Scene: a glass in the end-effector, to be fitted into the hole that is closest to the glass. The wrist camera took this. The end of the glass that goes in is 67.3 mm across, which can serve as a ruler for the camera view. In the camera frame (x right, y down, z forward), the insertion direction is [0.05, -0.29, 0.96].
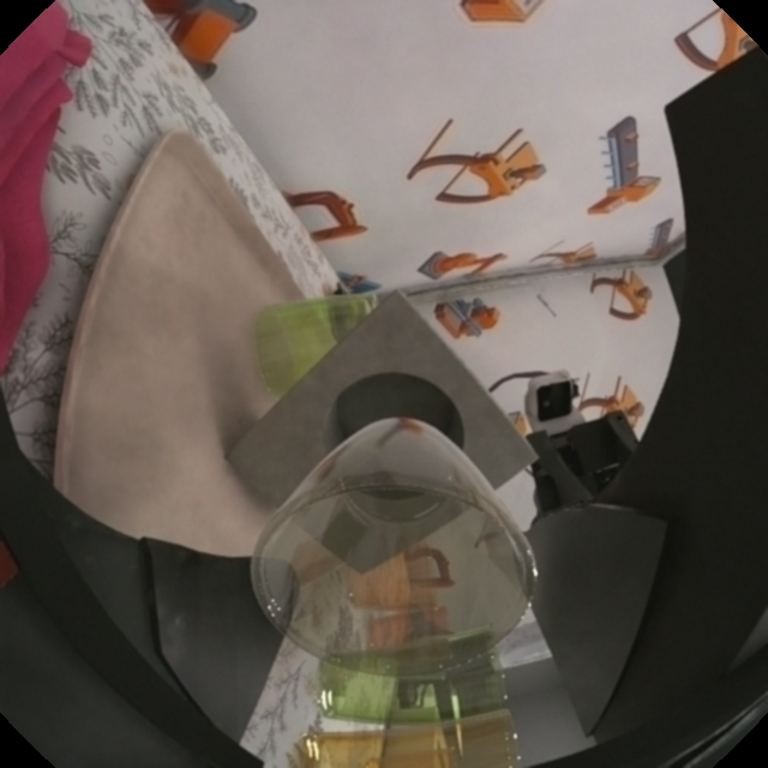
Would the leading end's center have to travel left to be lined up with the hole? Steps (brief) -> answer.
Leading end at [399, 474], hole at [393, 441]
Gap along the axis ≈ 19.2 mm
Pushed straight in, it lands at [399, 454]
Its miss has a component of 7.5 px right
Scale that way ≈ 2.02 px/mm
Offset = 7.5 / 2.02 = 3.7 mm
So: Yes

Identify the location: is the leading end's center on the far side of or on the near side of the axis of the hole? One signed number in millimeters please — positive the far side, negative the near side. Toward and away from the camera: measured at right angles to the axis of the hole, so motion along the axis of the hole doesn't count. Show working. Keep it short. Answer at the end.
Leading end at [399, 474], hole at [393, 441]
Gap along the axis ≈ 19.2 mm
Pushed straight in, it lands at [399, 454]
Its miss has a component of 12.2 px to the far side
Scale that way ≈ 1.78 px/mm
Offset = 12.2 / 1.78 = 6.9 mm
So: 6.9

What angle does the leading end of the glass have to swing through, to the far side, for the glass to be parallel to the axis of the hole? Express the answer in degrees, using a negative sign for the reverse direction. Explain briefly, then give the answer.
Leading end at [399, 474]
50 mm back along its center line: [396, 541]
If it were straight, that would be at [396, 552]
The difference has a component of 10.4 px to the near side
At about 2.15 px/mm, that's 10.4 / 2.15 = 4.8 mm
Its tail end leans asin(4.8 / 50) = 6° that way, so its leading end points to the far side
So: -6
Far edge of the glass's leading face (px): [396, 524]
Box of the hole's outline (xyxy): [322, 372, 464, 499]
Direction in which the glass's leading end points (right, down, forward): [0.06, -0.20, 0.98]
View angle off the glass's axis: 26 deg
